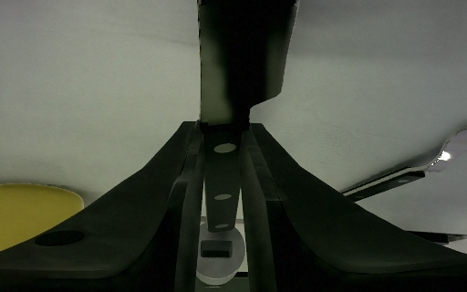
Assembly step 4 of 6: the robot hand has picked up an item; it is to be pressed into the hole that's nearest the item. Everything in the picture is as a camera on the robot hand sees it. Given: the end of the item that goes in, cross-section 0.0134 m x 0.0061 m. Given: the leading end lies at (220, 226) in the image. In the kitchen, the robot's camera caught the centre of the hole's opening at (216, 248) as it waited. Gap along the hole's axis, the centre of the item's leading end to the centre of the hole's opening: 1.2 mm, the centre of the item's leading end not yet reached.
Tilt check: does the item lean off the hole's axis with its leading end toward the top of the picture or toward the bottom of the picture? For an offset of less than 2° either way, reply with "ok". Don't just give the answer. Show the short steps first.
Leading end at (220, 226)
50 mm back along its center line: (221, 196)
If it were straight, that would be at (223, 203)
The difference has a component of 7.2 px toward the top of the picture
At about 2.48 px/mm, that's 7.2 / 2.48 = 2.9 mm
Its tail end leans asin(2.9 / 50) = 3° that way, so its leading end points toward the bottom of the picture
Answer: down
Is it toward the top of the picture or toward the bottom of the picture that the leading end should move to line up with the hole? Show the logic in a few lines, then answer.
Leading end at (220, 226), hole at (216, 248)
Gap along the axis ≈ 1.2 mm
Pushed straight in, it lands at (220, 227)
Its miss has a component of 21.6 px toward the top of the picture
Scale that way ≈ 2.04 px/mm
Offset = 21.6 / 2.04 = 10.6 mm
Answer: down
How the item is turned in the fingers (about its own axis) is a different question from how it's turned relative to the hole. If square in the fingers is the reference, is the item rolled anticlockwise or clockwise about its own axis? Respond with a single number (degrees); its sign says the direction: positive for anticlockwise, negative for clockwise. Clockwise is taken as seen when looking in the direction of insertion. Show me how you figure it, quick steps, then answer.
Across its leading end, its midline runs from (212, 228) to (228, 225)
Square in the fingers, that would run from (212, 226) to (229, 227)
So it's rolled about 8° anticlockwise
Answer: 8
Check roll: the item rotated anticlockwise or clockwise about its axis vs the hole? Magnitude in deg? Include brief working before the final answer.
Across its leading end, its midline runs from (212, 228) to (228, 225)
Matched to the hole, that would run from (212, 226) to (229, 227)
So it's rolled about 9° anticlockwise
Answer: 9° anticlockwise
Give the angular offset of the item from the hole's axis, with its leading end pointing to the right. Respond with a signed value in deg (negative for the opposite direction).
1
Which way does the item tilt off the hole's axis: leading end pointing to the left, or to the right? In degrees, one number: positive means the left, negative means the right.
-1
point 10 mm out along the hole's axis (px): (216, 246)
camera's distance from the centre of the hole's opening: 23.0 cm
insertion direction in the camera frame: [-0.05, 0.35, 0.94]
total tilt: 3°
